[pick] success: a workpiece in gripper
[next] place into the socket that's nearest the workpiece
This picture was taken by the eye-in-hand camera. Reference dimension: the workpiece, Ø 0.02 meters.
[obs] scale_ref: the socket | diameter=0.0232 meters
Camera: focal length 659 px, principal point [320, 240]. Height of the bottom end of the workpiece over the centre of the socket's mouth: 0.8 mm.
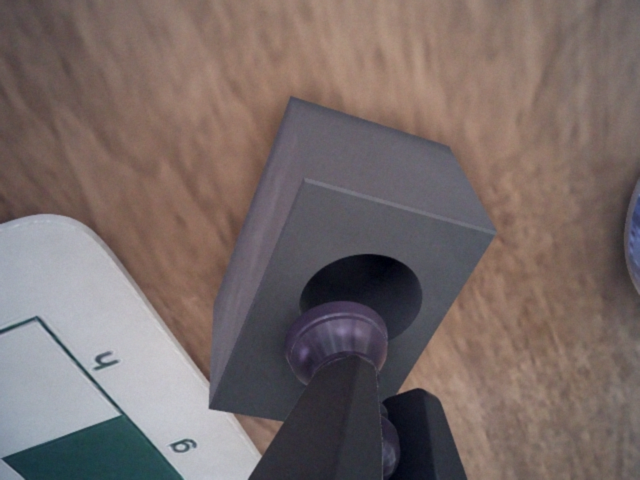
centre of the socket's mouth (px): [361, 304]
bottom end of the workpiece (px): [335, 341]
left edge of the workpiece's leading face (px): [284, 353]
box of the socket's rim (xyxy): [298, 253, 422, 349]
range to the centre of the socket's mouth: 12.4 cm
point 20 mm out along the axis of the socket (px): [379, 385]
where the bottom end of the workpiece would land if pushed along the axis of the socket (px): [335, 338]

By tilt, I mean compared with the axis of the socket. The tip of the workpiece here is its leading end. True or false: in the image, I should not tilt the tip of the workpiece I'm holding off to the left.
True

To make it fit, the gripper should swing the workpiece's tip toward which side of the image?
Right

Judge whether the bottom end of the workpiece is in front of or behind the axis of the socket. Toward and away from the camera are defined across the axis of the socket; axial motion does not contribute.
behind

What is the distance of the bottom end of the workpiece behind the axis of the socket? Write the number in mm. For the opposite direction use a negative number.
7
